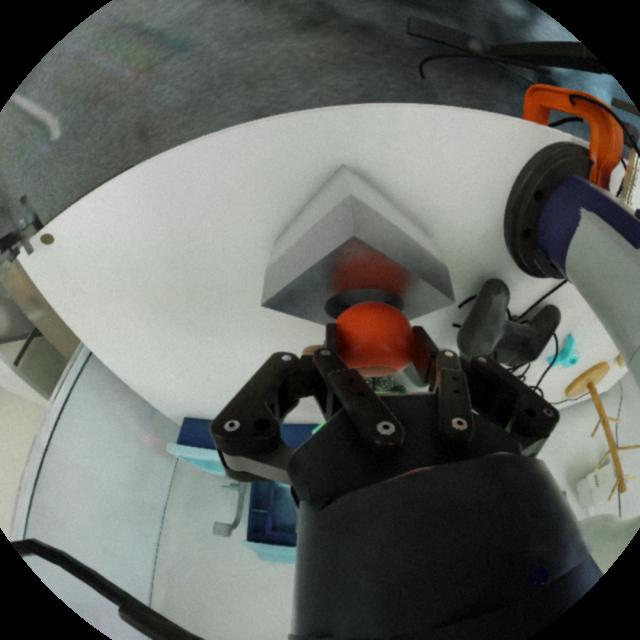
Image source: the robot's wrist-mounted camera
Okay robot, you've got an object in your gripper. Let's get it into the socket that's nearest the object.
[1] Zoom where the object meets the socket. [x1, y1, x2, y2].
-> [300, 270, 450, 420]
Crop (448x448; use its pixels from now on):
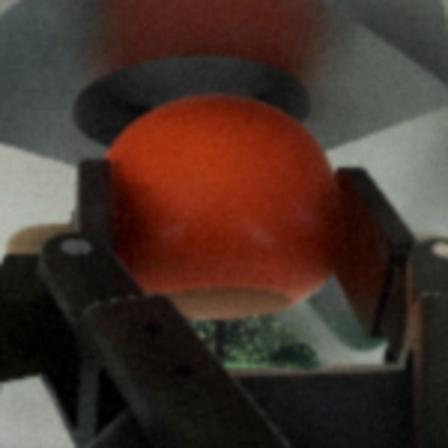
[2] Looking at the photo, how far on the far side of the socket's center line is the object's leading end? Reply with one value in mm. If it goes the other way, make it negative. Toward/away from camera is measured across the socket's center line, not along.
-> 4.0
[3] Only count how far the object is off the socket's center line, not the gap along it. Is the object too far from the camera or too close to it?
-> Too far from the camera, by 4.0 mm.
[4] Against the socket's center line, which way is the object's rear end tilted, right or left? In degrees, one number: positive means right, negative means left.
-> -1
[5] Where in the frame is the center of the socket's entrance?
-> x=192, y=114
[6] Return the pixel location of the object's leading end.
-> x=212, y=123
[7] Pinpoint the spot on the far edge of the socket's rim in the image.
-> x=195, y=159
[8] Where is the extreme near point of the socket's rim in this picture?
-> x=186, y=55
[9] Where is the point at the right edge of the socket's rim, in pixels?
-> x=311, y=108
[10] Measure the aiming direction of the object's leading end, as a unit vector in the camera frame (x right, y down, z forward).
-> [0.04, -0.91, 0.41]
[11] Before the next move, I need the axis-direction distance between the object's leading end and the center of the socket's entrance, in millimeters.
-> 0.7 mm
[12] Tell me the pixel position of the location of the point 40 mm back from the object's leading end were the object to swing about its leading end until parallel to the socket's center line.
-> x=220, y=288
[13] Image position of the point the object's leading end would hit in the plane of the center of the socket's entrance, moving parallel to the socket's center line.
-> x=212, y=120
